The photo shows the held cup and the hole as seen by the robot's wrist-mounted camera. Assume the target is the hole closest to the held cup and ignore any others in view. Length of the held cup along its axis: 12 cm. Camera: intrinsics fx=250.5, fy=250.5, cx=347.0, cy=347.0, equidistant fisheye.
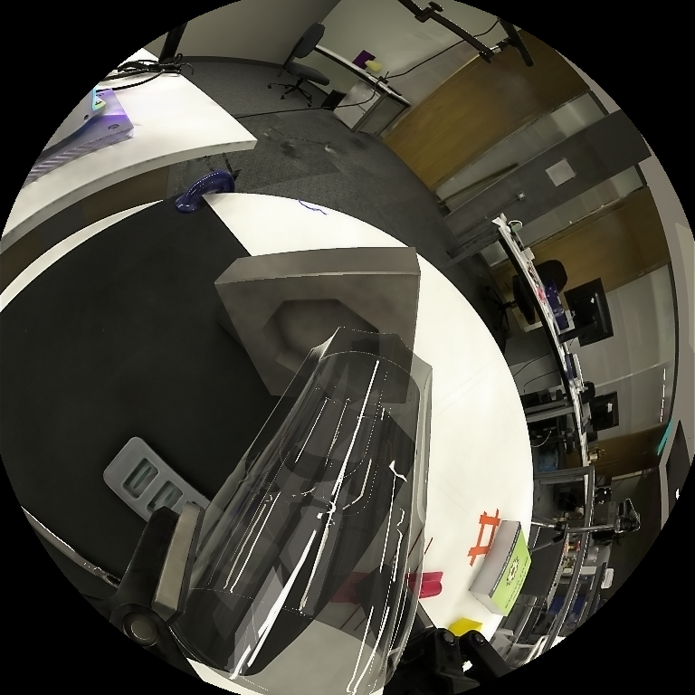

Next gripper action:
Swing the held cup's rear end 9 degrees to the right, pivoting on its leading end. Shift the held cup 27 mm to the left and 5 mm away from the viewer. Then guide it straight in.
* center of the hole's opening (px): [320, 347]
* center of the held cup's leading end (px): [370, 372]
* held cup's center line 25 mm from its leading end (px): [356, 417]
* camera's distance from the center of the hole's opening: 13.3 cm
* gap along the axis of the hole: 15 mm
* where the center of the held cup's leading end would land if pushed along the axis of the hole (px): [372, 350]
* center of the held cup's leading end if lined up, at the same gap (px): [314, 368]
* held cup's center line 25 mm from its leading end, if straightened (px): [366, 419]
